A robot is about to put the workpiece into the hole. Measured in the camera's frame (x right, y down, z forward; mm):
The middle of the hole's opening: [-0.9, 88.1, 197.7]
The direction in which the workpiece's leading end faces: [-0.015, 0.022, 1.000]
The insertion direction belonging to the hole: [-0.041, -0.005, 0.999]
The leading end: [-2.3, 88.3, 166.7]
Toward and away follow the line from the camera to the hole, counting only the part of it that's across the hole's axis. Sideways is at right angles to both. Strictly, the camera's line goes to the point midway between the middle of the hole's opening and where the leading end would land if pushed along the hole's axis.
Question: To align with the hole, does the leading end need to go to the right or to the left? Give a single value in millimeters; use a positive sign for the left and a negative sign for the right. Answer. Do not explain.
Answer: -3
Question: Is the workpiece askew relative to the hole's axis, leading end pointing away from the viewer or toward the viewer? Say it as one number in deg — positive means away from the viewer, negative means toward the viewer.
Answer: 2
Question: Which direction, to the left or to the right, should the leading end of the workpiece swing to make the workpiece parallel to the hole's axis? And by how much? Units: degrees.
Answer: 1° left
